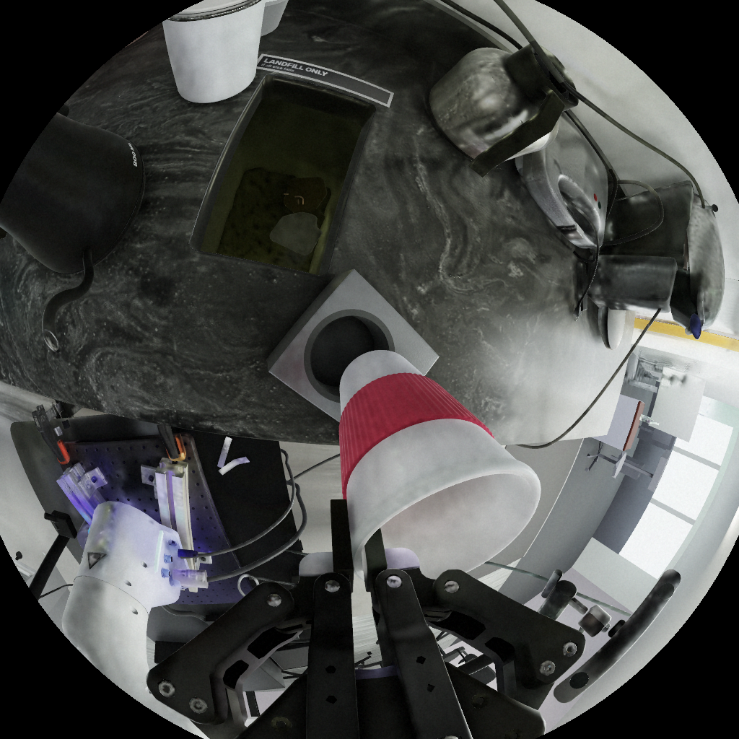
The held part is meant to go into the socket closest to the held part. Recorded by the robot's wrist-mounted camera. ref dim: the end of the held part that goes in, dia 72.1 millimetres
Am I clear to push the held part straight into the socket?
No. Tilt the held part's tail end 11° to the right and 8° toward the top of the picture, pivoting on its leading end. Shift the held part 20 mm to the left and 25 mm toward the top of the picture. Then push it straight in.
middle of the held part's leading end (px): [378, 386]
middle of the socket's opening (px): [351, 357]
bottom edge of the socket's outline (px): [352, 397]
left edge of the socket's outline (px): [310, 361]
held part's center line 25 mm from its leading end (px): [384, 399]
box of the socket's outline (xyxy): [310, 315, 389, 397]
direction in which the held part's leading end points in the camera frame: [-0.18, -0.37, 0.91]
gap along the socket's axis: 11 mm
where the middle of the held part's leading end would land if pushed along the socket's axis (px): [373, 382]
